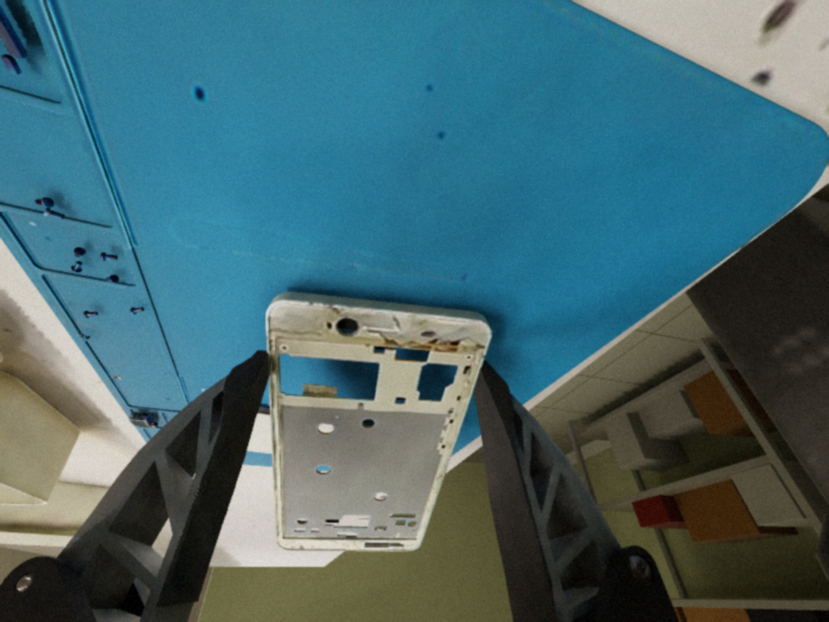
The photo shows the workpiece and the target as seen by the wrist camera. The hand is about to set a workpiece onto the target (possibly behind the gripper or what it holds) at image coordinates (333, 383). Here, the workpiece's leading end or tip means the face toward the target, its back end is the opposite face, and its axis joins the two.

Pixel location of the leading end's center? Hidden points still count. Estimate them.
(364, 448)

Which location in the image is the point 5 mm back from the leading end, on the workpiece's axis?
(364, 458)

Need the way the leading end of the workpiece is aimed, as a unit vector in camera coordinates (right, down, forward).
[-0.08, -0.50, 0.86]

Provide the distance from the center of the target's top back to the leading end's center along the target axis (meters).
0.0290 m

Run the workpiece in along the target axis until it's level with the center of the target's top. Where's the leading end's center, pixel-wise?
(369, 387)

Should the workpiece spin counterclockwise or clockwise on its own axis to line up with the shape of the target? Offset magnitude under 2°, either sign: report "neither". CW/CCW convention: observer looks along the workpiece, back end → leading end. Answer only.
clockwise

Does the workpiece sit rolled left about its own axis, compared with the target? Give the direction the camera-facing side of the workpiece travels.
yes

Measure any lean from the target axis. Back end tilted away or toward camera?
toward

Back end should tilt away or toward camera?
away

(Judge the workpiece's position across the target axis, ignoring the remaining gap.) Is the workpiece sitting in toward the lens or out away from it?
out

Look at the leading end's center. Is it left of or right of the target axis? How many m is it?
right, 0.0172 m
